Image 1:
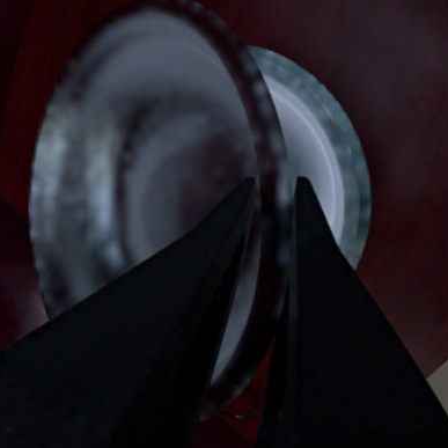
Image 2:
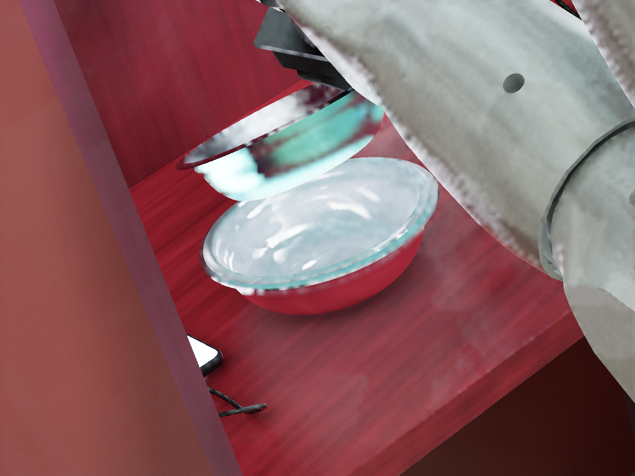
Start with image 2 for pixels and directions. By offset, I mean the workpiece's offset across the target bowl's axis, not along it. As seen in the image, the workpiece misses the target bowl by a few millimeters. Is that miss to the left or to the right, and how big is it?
To the right, 8.0 mm
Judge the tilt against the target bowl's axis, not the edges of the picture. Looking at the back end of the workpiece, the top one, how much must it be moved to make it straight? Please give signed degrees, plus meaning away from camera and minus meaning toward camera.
-16°
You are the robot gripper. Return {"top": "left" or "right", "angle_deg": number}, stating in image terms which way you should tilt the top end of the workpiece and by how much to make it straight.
{"top": "right", "angle_deg": 8}
